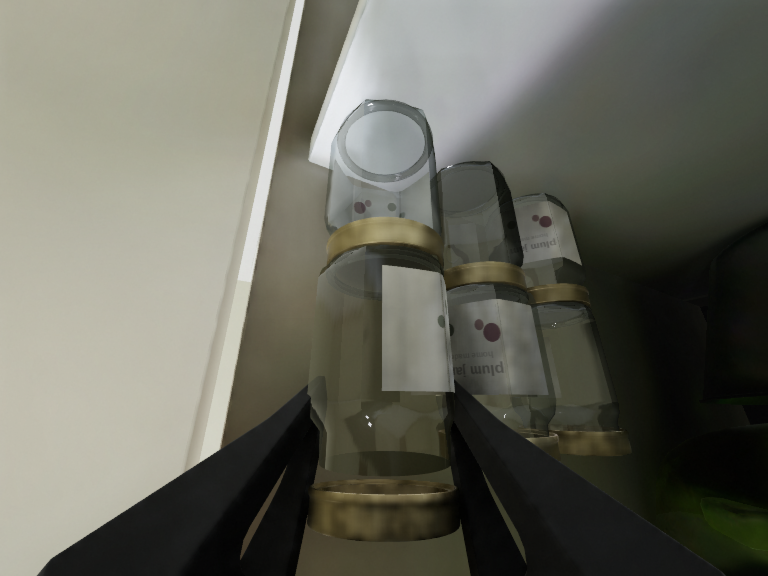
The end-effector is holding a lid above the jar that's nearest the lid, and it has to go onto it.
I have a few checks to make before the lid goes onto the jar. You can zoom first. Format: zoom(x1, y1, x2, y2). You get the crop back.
zoom(300, 316, 560, 576)
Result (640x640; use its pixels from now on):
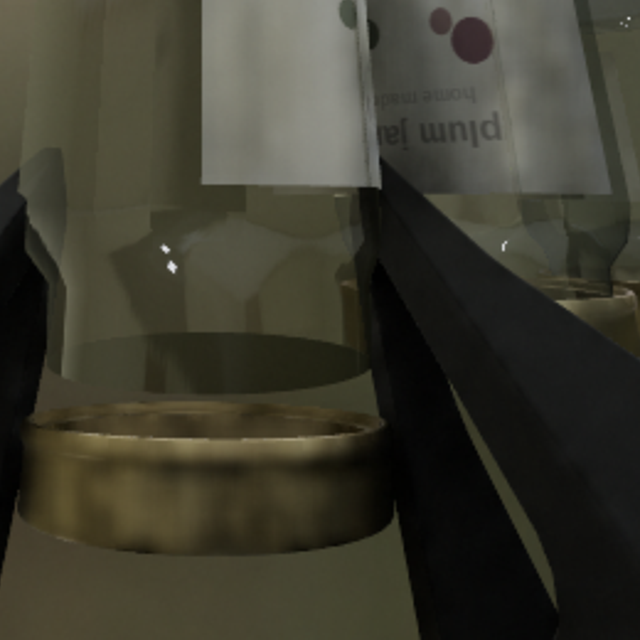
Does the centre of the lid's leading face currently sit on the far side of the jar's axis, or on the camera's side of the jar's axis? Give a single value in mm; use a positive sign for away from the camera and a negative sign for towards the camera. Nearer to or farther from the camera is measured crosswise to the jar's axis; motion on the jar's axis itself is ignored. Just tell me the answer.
6.1
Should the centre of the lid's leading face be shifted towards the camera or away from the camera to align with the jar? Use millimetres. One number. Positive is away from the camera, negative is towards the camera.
-6.1
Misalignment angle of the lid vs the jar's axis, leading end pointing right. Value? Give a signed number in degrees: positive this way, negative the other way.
0
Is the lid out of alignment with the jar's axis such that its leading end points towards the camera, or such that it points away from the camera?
Away
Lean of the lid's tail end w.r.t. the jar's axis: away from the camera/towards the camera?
Towards
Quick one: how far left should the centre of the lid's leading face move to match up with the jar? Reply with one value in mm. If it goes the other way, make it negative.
-0.3
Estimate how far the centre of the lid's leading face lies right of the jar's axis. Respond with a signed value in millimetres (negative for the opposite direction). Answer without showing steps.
-0.3
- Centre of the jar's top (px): (209, 357)
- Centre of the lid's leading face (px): (206, 416)
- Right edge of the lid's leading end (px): (387, 418)
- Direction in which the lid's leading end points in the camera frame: [0.01, -0.87, 0.50]
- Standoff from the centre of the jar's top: 7.8 mm
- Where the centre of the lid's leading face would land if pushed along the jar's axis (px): (206, 349)
